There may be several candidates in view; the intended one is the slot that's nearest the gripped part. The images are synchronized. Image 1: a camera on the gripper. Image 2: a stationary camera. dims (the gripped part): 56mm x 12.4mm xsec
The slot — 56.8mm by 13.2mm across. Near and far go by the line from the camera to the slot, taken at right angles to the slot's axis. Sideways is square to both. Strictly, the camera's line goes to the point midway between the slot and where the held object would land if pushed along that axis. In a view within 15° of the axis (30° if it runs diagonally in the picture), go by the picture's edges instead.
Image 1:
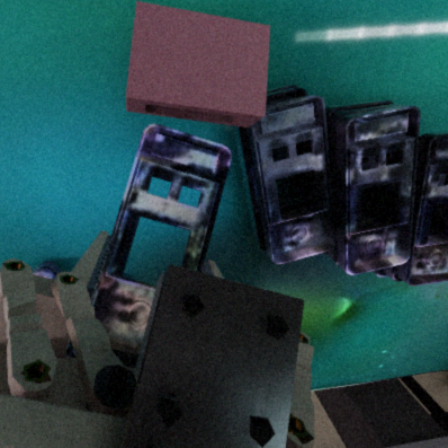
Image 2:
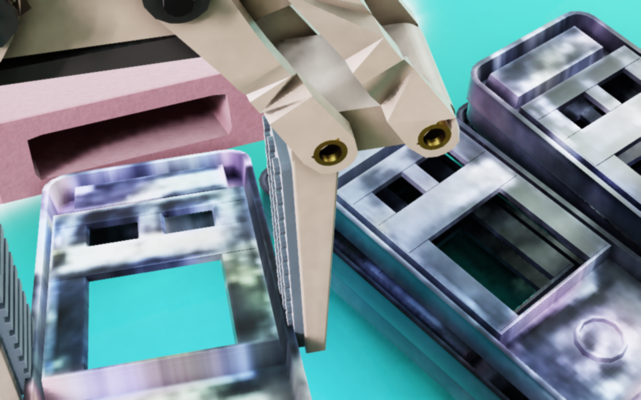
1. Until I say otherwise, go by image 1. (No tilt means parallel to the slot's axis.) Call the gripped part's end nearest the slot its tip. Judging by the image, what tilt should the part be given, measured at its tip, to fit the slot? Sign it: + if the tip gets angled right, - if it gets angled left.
-11°
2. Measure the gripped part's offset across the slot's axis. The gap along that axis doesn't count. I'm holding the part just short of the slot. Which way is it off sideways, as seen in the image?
Left.
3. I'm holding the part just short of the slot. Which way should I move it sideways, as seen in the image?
Right.
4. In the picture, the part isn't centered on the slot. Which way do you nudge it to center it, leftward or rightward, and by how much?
Rightward, 1 mm
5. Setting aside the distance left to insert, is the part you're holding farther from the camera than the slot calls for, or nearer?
Farther
